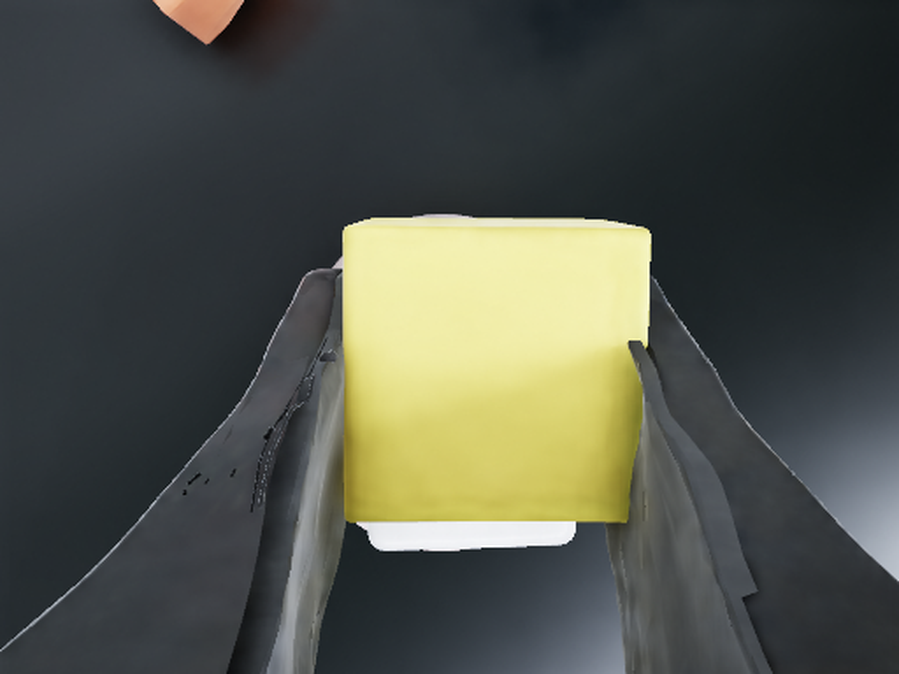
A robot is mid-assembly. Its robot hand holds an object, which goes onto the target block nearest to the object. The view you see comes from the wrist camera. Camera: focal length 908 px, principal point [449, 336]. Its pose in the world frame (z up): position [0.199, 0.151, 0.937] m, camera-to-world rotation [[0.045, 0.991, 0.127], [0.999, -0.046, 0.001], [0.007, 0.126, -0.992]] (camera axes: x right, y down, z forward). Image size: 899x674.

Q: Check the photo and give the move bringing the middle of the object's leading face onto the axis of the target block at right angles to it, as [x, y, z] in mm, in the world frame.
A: [19.2, -3.0, 0.0]

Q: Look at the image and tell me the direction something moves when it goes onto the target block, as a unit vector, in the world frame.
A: [0.00, 0.00, -1.00]

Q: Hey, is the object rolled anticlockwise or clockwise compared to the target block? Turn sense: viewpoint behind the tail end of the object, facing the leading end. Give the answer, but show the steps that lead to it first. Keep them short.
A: Across its leading end, its midline runs from [370, 334] to [598, 335]
Matched to the target block, that would run from [370, 340] to [598, 330]
So it's rolled about 3° clockwise
Answer: Clockwise

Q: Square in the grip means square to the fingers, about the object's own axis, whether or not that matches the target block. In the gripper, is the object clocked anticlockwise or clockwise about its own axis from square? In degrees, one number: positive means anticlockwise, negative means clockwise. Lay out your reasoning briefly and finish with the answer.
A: Across its leading end, its midline runs from [370, 334] to [598, 335]
Square in the fingers, that would run from [370, 332] to [598, 338]
So it's rolled about 1° anticlockwise
Answer: 1

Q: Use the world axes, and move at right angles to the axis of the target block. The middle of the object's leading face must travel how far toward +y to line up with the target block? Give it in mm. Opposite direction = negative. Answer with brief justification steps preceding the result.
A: Move to the right ≈ -2.1 mm, along [0.05, 1.00, 0.00]
Move toward the bottom of the picture ≈ 19.3 mm, along [1.00, -0.05, 0.00]
y: -2.1 × 1.0 + 19.3 × -0.05 = -3.1 mm
Answer: -3.1

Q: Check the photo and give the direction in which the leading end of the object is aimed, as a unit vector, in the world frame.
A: [-0.03, 0.01, -1.00]

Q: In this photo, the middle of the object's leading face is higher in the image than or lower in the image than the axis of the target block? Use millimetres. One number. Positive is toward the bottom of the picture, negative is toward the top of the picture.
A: -19.3

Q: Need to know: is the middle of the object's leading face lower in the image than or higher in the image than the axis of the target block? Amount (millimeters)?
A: 19.3 mm higher

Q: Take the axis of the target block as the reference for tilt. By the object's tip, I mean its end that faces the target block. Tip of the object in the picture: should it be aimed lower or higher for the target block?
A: lower

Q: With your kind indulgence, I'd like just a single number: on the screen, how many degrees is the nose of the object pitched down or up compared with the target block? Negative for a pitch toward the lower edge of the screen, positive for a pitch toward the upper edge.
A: +2°

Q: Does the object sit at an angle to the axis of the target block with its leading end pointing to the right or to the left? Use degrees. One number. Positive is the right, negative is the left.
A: 1

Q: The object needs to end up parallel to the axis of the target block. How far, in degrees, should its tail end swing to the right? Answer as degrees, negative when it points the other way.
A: 1

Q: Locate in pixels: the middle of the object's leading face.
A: [484, 335]

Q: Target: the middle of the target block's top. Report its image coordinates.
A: [469, 453]

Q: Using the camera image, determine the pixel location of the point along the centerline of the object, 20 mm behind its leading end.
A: [489, 359]

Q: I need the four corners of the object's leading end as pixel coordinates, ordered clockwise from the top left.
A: [369, 217], [602, 218], [594, 448], [371, 446]

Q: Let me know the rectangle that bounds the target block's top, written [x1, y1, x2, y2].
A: [359, 349, 575, 555]

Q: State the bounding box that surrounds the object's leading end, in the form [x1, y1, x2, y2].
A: [369, 217, 602, 448]

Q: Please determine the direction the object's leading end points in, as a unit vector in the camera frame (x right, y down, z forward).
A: [0.00, -0.16, 0.99]

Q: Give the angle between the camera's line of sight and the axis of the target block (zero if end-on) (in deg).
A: 15

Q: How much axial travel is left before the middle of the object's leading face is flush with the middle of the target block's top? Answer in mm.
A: Can't tell exactly when looking along the axis: probably 0 to 14 mm. A look from the side would help.

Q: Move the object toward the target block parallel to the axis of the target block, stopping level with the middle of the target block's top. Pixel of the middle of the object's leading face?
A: [483, 331]

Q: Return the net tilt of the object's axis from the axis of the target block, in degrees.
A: 2
